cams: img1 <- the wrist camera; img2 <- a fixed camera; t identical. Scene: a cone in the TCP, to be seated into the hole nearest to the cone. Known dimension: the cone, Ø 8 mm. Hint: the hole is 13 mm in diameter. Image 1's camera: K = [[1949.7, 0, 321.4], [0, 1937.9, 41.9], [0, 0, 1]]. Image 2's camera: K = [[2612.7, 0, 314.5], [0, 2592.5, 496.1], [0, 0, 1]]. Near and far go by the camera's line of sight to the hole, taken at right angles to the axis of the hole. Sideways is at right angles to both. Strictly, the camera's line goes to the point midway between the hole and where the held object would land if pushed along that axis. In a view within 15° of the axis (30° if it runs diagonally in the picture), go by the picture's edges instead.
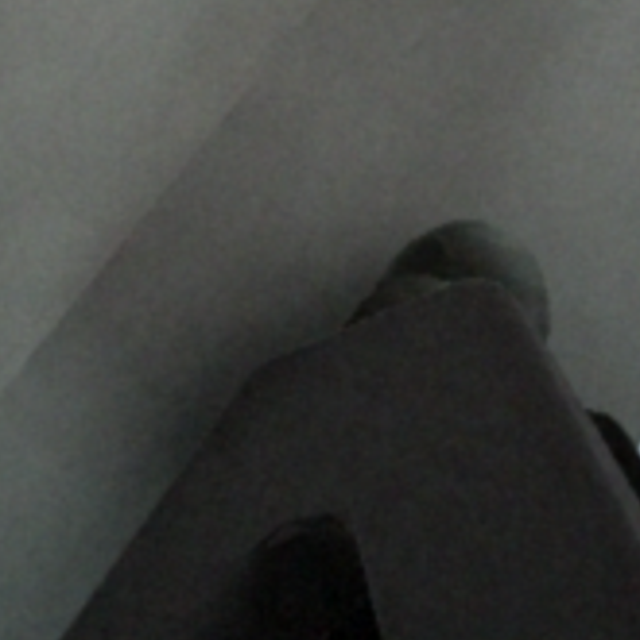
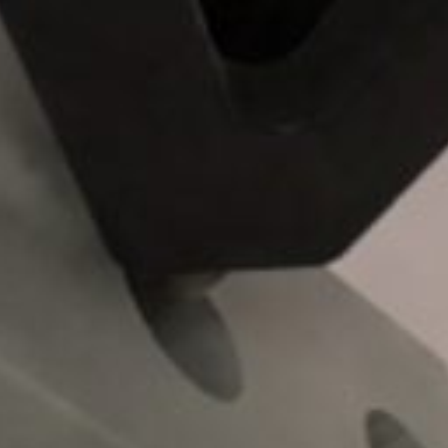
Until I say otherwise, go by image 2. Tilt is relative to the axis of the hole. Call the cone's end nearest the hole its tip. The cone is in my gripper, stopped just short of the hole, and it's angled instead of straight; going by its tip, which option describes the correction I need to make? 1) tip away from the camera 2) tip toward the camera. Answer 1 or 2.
2
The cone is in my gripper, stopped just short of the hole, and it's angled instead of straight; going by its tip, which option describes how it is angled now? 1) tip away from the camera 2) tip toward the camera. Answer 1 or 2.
1
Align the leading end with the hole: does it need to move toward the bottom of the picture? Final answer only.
Yes
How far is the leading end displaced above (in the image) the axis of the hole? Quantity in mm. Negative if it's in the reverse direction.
+4.3
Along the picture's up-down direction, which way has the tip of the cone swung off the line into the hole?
Downward
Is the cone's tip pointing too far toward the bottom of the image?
Yes
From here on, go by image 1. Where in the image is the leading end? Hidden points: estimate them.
[402, 344]
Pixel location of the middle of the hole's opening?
[456, 336]
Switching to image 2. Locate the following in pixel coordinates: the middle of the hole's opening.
[182, 316]
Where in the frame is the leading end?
[160, 250]
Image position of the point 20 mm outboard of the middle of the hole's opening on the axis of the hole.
[438, 153]
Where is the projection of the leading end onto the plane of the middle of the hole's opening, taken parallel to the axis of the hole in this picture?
[147, 259]
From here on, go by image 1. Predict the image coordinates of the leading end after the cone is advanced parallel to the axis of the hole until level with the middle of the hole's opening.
[390, 338]
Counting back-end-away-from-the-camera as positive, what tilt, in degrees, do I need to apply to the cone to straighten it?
3 degrees
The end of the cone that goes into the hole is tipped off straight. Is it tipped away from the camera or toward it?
away
